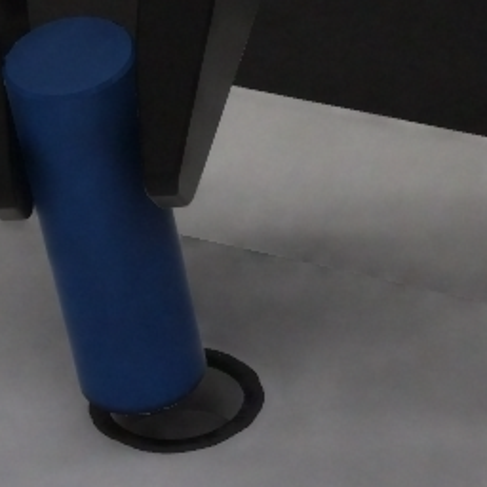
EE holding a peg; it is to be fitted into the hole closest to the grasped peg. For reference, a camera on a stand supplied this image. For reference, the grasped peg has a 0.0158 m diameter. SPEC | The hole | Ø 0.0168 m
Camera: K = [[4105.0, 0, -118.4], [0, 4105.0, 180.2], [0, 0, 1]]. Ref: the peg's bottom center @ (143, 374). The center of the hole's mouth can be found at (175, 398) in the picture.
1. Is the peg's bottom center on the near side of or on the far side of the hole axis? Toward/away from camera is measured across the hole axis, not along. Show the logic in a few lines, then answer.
Bottom at (143, 374), hole at (175, 398)
Gap along the axis ≈ 4.9 mm
Pushed straight in, it lands at (146, 406)
Its miss has a component of 5.4 px to the near side
Scale that way ≈ 4.75 px/mm
Offset = 5.4 / 4.75 = 1.1 mm
Answer: near side
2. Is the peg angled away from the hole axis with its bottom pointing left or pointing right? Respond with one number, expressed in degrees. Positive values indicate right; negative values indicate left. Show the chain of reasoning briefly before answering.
Bottom at (143, 374)
30 mm back along its center line: (98, 185)
If it were straight, that would be at (123, 169)
The difference has a component of 26.0 px left
At about 8.45 px/mm, that's 26.0 / 8.45 = 3.1 mm
Its rear end leans asin(3.1 / 30) = 6° that way, so its bottom points right
Answer: 6
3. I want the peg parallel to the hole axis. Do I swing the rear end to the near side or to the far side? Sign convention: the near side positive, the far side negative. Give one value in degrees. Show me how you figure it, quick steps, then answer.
If it were straight, the peg would be seen about 55° from end-on
It's seen about 50° from end-on
Its rear end leans 55 - 50 = 5° to the near side, so its bottom points to the far side
Answer: -5
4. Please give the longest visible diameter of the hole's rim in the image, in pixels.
137 px
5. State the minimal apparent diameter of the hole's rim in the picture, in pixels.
80 px
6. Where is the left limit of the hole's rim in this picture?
(106, 404)
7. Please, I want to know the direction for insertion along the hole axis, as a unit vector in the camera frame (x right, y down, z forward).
[0.11, 0.84, 0.53]
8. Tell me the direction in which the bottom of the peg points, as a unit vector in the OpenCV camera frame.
[0.21, 0.77, 0.60]
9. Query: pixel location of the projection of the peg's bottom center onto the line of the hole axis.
(172, 366)
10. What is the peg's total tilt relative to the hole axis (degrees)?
8 deg
